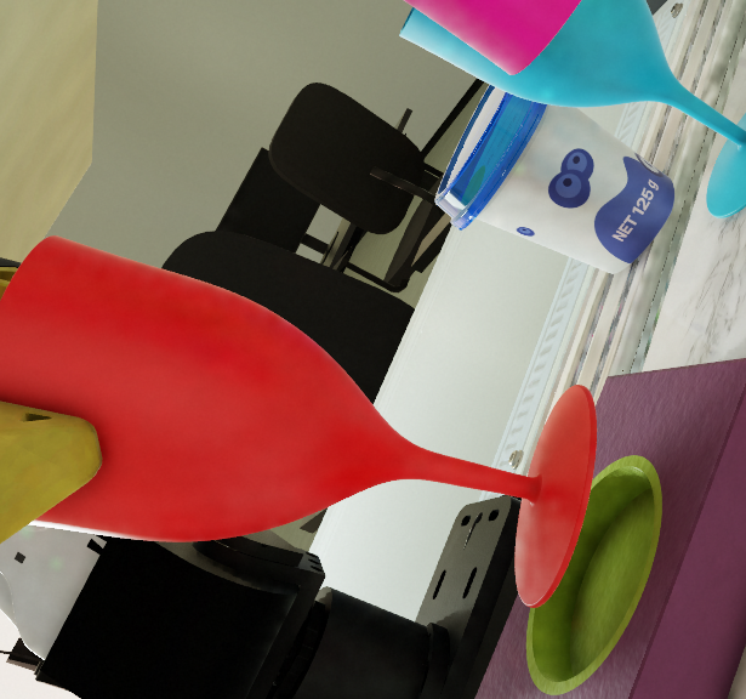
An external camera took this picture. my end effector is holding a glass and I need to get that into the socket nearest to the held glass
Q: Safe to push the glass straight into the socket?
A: Not yet. Tilt the glass's tail end 11.2° toward the top of the picture and 4.9° nearer to the camera, pivoting on its leading end. Move the glass 18.7 mm toward the bottom of the picture and 6.2 mm further from the camera. Then push it straight in.
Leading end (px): [556, 494]
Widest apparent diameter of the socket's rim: 229 px
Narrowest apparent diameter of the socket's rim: 92 px
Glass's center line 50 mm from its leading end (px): [411, 461]
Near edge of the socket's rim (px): [635, 593]
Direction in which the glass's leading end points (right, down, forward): [0.92, 0.25, 0.29]
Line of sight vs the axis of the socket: 65.9°
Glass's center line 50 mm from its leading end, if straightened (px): [423, 433]
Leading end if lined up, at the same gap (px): [527, 542]
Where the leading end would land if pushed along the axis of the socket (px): [618, 522]
